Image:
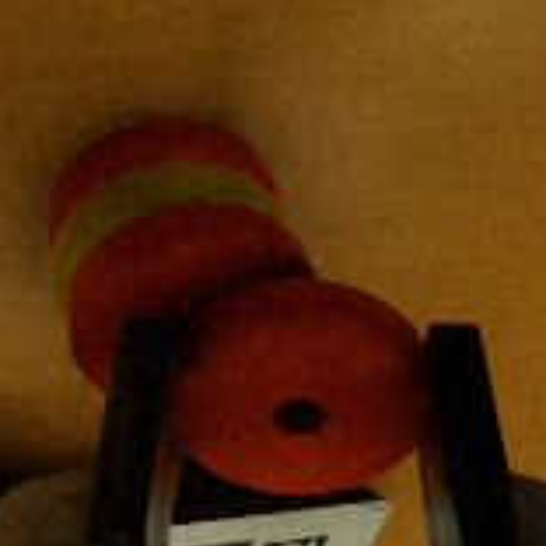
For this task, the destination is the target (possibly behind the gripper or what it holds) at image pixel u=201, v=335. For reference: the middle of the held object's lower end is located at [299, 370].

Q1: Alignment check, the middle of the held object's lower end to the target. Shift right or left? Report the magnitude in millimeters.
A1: Left, 12.4 mm
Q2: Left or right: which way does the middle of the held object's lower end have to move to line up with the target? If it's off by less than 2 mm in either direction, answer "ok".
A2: Left
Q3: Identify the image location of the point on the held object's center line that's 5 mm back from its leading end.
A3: [299, 395]
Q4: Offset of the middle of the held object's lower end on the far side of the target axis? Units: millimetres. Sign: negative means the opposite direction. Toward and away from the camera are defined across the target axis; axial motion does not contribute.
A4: +5.3
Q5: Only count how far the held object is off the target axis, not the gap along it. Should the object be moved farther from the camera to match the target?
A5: No
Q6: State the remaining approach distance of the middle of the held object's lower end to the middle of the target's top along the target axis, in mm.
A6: 7.5 mm
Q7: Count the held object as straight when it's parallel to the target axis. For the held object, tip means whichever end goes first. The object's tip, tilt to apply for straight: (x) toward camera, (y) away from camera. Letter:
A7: x
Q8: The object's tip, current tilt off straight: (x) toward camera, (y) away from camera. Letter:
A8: y
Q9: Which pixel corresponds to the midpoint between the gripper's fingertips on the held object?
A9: [300, 364]
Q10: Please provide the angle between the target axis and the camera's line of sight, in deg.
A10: 49.7°
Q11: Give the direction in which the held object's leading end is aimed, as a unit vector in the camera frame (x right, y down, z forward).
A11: [0.00, -0.69, 0.72]
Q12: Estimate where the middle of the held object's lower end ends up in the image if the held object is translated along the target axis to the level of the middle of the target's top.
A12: [287, 332]
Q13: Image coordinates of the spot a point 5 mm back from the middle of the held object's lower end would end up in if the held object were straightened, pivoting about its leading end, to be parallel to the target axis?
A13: [308, 396]
